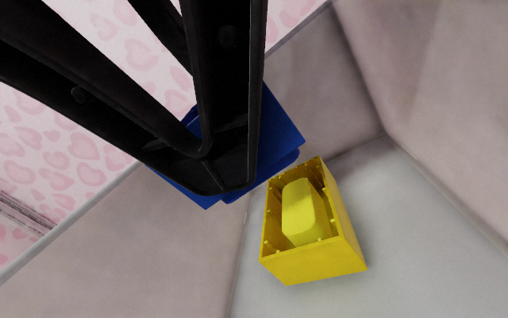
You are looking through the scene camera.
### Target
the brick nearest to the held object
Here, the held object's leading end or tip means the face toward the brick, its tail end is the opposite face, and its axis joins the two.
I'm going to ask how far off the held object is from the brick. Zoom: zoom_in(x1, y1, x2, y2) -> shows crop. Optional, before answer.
zoom_in(170, 20, 430, 280)
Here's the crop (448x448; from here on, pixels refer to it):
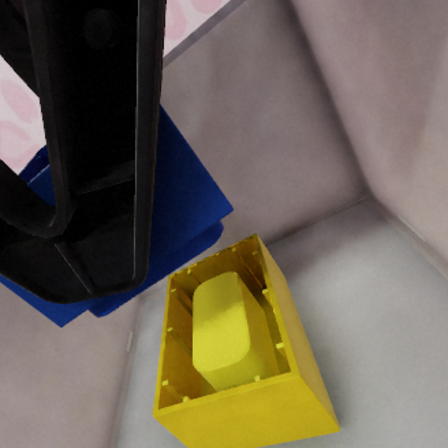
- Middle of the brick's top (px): (212, 309)
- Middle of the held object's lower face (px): (147, 221)
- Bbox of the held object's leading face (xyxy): [93, 155, 230, 325]
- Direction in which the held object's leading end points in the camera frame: [0.62, 0.66, 0.43]
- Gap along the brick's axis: 30 mm
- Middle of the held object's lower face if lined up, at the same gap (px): (142, 221)
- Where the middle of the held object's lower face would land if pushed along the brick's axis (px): (218, 311)
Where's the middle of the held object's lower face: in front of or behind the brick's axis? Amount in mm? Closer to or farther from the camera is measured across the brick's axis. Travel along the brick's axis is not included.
2 mm in front
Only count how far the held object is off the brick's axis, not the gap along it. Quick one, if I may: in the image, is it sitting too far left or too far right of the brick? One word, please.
right
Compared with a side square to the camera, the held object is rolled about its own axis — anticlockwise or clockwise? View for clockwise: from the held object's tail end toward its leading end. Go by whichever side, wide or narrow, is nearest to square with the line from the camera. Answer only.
Clockwise
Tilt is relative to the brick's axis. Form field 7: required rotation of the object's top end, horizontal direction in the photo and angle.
Right, 3°
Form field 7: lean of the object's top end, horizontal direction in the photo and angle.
Left, 3°
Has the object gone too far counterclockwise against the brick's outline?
Yes
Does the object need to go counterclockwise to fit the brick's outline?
No
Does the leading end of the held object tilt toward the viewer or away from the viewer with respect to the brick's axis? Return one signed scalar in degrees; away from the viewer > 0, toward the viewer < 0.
4
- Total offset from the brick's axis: 2 mm
